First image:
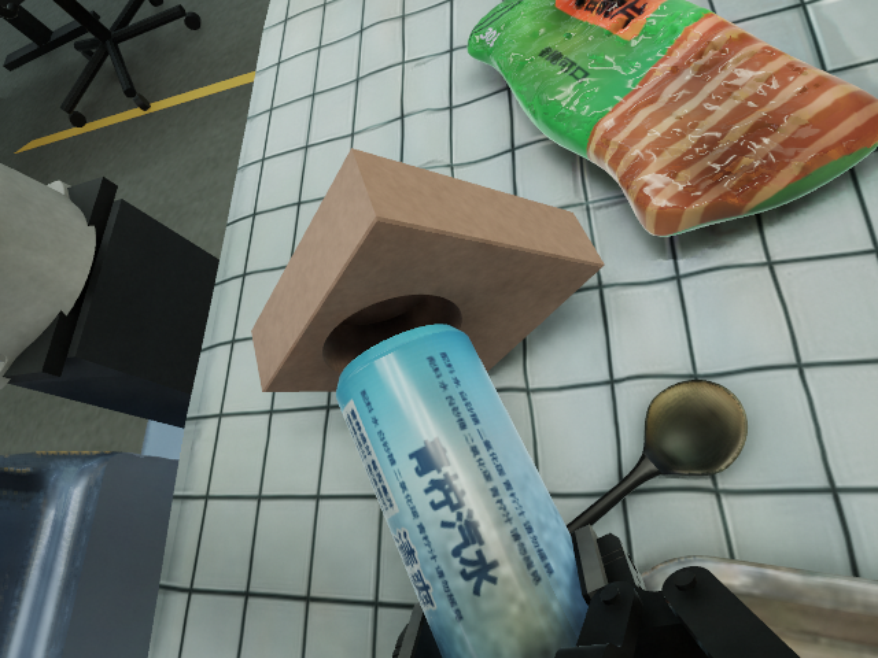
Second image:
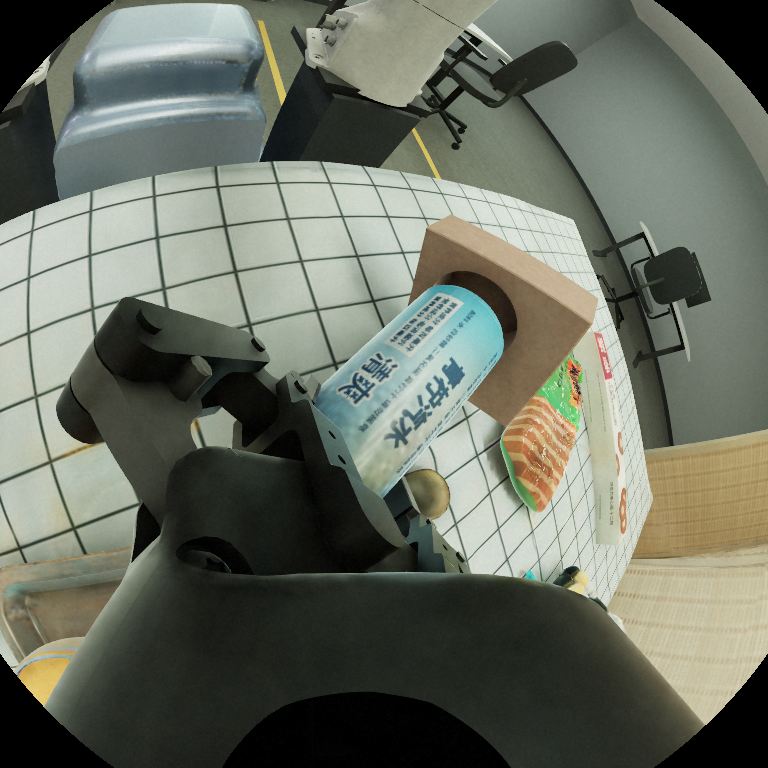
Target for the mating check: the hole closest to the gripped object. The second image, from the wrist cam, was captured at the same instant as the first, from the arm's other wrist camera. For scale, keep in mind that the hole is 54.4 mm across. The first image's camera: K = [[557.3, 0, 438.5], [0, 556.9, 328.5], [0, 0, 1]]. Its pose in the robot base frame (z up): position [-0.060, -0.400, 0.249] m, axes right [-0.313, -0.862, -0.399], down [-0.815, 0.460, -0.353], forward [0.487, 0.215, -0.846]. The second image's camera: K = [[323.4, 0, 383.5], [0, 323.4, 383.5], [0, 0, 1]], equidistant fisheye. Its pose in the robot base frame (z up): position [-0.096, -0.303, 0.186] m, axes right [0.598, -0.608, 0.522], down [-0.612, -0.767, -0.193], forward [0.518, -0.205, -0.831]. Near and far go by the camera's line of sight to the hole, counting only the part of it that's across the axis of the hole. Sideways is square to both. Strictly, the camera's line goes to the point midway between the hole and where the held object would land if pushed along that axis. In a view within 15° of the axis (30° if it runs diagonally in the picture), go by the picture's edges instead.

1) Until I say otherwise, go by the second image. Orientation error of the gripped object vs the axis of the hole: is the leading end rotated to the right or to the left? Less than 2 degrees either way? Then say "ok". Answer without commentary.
ok
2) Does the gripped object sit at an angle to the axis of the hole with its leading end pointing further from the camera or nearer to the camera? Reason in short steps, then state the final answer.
Leading end at [465, 322]
50 mm back along its center line: [406, 384]
If it were straight, that would be at [415, 377]
The difference has a component of 12.7 px further from the camera
At about 1.25 px/mm, that's 12.7 / 1.25 = 10.2 mm
Its rear end leans asin(10.2 / 50) = 12° that way, so its leading end points nearer to the camera
Answer: nearer
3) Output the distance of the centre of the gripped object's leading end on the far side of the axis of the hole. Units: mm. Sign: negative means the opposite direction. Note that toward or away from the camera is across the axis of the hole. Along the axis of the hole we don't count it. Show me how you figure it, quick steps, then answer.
The second image: leading end at [465, 322], hole at [471, 316]
The first image: leading end at [398, 356], hole at [394, 339]
Let g be the gap along the axis, d the offset away from the second image's camera, and s the offset to the right in the second image
s ≈ -0.3 mm
In the second image it looks 4.5 mm out along the axis: 0.64 g + 0.77 d = 4.5
In the first image it looks 6.7 mm out along the axis: 0.87 g + 0.39 d - 0.3 s = 6.7
Solving: g = 7.9 mm, d = -0.8 mm
Answer: -0.8
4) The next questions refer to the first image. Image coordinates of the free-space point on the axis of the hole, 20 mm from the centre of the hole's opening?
[409, 384]
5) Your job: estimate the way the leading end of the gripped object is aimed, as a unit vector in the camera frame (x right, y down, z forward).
[-0.42, -0.85, 0.32]
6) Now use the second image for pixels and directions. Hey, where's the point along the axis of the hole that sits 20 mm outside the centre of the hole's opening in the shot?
[455, 334]
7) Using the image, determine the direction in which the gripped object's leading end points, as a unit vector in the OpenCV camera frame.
[0.66, -0.67, 0.33]
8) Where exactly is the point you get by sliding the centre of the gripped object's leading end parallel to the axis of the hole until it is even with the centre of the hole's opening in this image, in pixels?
[471, 315]
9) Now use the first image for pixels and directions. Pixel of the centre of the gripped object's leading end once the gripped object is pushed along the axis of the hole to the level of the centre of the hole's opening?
[392, 339]
